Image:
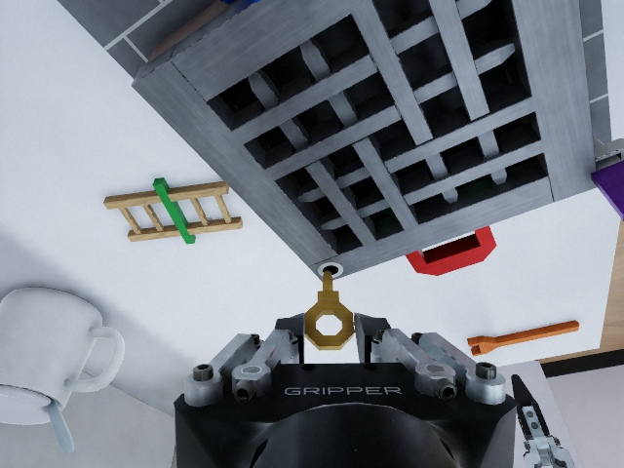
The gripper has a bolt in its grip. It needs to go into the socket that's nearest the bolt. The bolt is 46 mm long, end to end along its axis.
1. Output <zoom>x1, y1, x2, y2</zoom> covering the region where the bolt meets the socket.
<zoom>290, 230, 390, 330</zoom>
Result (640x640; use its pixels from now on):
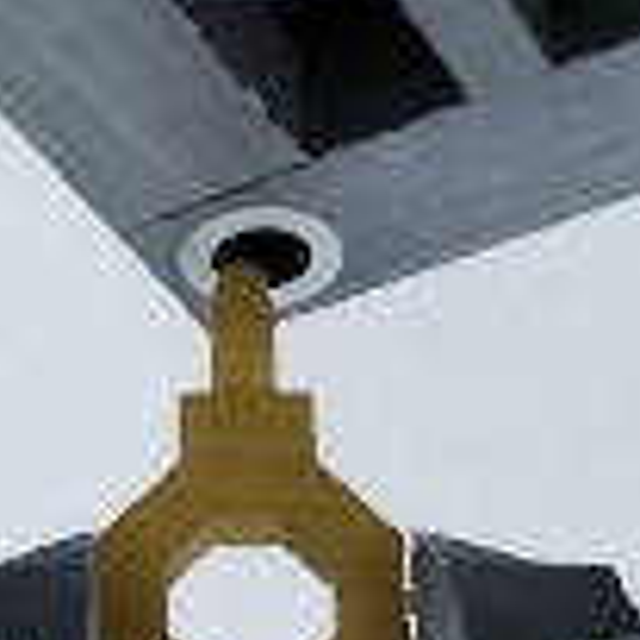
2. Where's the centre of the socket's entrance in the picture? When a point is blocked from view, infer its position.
(261, 258)
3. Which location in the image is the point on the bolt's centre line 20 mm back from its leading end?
(246, 473)
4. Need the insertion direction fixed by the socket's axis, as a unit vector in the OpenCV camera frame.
[-0.02, -0.74, 0.67]
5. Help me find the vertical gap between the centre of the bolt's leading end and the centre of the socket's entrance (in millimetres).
3
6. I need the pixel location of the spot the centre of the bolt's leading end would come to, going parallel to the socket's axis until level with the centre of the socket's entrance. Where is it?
(239, 241)
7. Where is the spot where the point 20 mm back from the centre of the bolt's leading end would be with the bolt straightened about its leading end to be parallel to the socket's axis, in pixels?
(251, 457)
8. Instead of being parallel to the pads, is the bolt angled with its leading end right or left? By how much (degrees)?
0.1 degrees left
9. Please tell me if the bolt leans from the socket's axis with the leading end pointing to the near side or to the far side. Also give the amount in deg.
7.7 degrees to the near side
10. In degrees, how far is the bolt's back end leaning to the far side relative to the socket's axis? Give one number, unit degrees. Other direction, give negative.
7.7
